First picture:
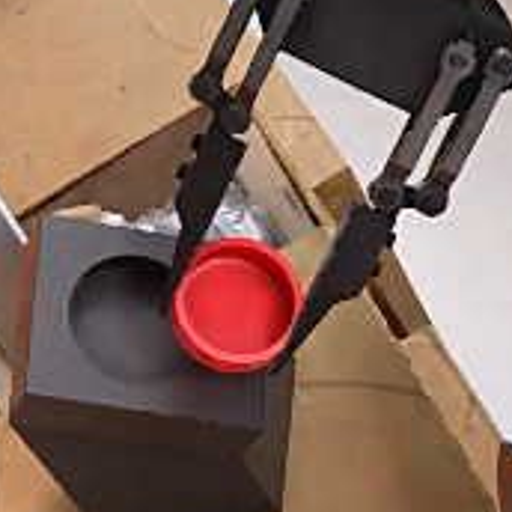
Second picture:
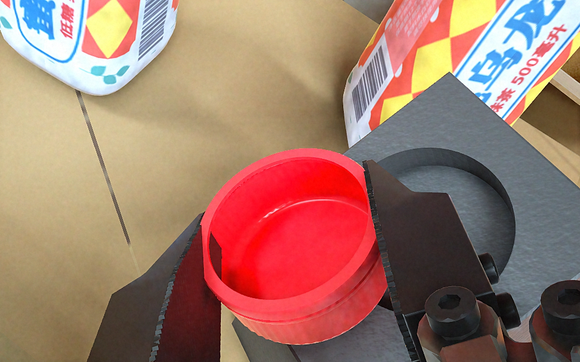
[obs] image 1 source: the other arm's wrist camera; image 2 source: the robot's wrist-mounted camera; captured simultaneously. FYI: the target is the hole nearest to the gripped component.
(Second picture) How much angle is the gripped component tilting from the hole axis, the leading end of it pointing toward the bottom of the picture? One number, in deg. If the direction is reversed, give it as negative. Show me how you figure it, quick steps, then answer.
Leading end at (310, 266)
10 mm back along its center line: (296, 242)
If it were straight, that would be at (295, 251)
The difference has a component of 9.0 px toward the top of the picture
At about 4.45 px/mm, that's 9.0 / 4.45 = 2.0 mm
Its rear end leans asin(2.0 / 10) = 12° that way, so its leading end points toward the bottom of the picture
Final answer: 12
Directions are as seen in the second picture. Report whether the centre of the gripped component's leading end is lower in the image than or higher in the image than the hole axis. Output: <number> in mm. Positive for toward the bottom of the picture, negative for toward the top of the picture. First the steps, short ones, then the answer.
Leading end at (310, 266), hole at (420, 226)
Gap along the axis ≈ 18.5 mm
Pushed straight in, it lands at (333, 288)
Its miss has a component of 51.9 px toward the bottom of the picture
Scale that way ≈ 3.83 px/mm
Offset = 51.9 / 3.83 = 13.6 mm
Final answer: 13.6
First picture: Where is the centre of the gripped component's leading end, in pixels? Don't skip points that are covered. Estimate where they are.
(231, 312)
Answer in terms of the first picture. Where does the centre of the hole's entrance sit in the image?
(135, 318)
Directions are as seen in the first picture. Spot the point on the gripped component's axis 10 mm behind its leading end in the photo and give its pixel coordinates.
(235, 305)
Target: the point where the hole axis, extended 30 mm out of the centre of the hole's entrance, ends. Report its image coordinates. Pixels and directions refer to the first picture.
(158, 283)
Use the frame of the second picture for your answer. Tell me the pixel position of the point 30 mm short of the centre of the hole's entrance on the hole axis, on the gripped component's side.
(397, 174)
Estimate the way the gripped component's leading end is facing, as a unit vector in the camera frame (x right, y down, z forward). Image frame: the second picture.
[0.31, 0.60, 0.74]
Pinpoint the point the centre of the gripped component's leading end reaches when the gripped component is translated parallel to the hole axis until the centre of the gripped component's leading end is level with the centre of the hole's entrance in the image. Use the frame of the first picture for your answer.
(215, 333)
